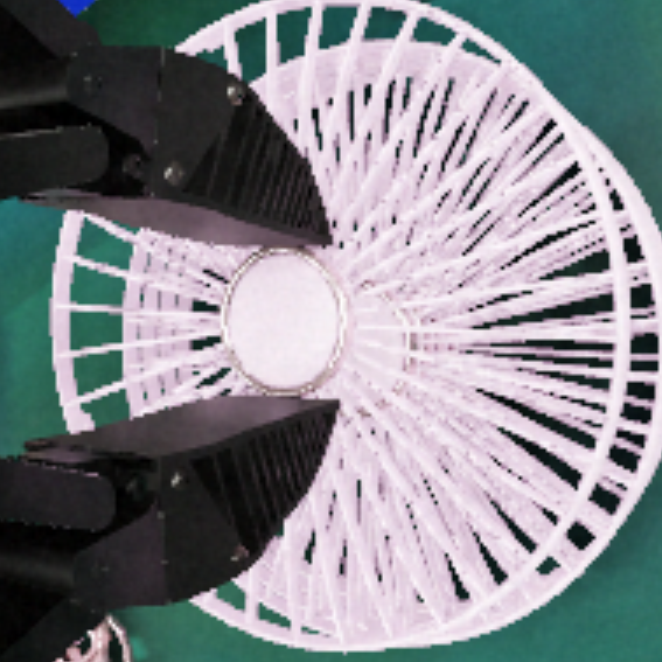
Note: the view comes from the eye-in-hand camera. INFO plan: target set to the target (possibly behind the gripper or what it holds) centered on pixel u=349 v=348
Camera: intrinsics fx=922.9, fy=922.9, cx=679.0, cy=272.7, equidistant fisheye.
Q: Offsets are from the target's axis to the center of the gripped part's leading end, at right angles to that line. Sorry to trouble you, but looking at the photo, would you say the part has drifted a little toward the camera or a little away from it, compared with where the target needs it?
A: away

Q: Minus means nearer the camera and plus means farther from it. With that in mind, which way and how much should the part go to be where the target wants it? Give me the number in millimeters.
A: -4.8 mm

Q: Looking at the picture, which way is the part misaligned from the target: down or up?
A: Up
